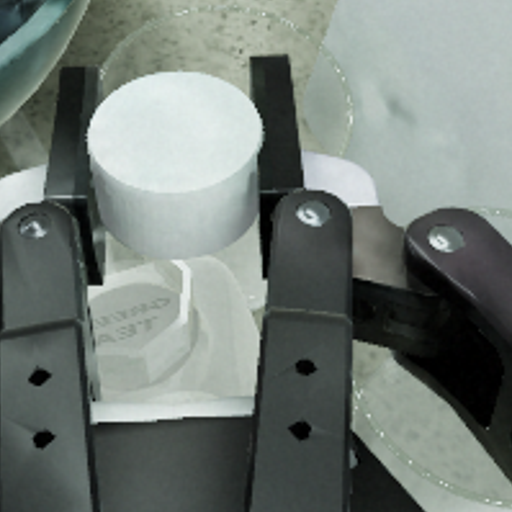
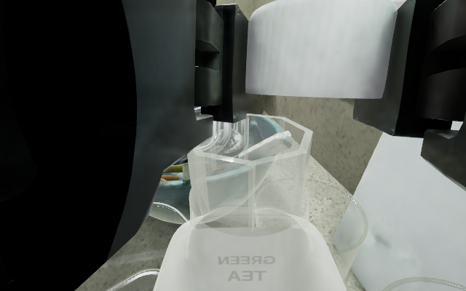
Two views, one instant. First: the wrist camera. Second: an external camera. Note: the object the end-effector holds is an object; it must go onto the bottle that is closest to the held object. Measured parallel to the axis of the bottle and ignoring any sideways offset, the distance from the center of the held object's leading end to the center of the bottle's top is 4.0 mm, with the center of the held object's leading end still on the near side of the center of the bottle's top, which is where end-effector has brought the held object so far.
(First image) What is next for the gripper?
Swing the object's top 12 degrees toward the camera, pivoting on its bottom. Shift the object 12.5 mm left and 15.5 mm toward the camera. Then slide it straight on.
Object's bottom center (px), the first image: (179, 193)
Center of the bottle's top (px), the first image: (123, 291)
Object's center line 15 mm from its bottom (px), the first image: (174, 135)
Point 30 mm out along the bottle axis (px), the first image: (104, 207)
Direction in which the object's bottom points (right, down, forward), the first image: [0.05, 0.72, 0.69]
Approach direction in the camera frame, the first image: [0.05, 0.56, 0.82]
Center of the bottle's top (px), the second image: (248, 132)
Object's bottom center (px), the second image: (307, 95)
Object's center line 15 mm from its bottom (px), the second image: (315, 26)
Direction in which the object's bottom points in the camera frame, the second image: [-0.03, 0.97, 0.25]
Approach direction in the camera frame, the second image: [0.03, 0.90, 0.43]
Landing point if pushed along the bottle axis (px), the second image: (306, 111)
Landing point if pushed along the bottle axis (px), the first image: (180, 204)
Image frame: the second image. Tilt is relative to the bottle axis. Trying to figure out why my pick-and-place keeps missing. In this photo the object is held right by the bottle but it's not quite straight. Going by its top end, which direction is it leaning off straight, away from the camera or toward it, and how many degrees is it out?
Away from the camera, 12°
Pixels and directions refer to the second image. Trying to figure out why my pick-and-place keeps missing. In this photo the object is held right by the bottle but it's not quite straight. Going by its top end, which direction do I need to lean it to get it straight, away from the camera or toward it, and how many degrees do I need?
Toward the camera, 12°
